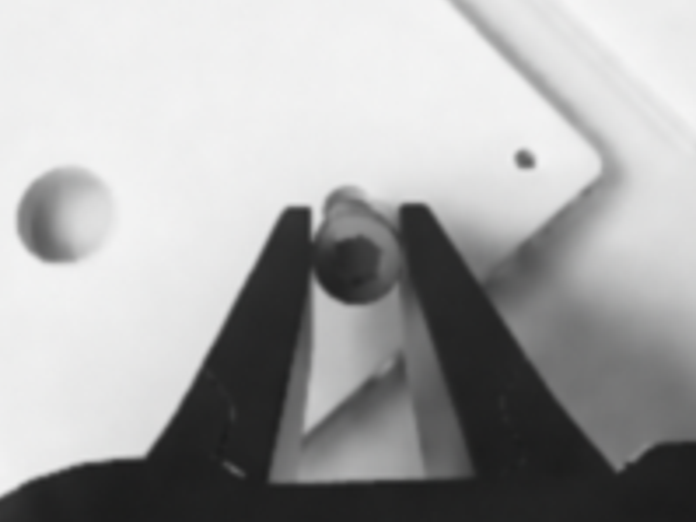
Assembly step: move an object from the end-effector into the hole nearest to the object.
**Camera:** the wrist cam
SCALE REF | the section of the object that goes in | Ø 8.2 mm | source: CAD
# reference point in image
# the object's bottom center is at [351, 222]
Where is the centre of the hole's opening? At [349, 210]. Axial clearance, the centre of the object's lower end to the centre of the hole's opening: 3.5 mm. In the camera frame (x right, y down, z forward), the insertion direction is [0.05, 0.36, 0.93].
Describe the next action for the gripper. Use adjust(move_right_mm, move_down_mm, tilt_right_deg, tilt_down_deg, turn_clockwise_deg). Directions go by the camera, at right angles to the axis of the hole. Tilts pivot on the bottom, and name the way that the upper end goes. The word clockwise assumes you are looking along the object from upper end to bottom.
adjust(-0.7, -2.9, -5, -24, 0)

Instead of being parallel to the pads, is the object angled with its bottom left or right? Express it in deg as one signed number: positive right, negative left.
0

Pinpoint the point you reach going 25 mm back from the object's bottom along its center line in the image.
[356, 256]

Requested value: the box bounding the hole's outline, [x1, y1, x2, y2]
[323, 185, 374, 236]

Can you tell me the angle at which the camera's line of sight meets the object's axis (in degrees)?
11°

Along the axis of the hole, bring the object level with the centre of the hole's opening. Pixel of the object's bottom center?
[352, 227]

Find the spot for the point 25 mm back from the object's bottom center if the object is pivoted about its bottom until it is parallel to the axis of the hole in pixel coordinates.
[341, 184]
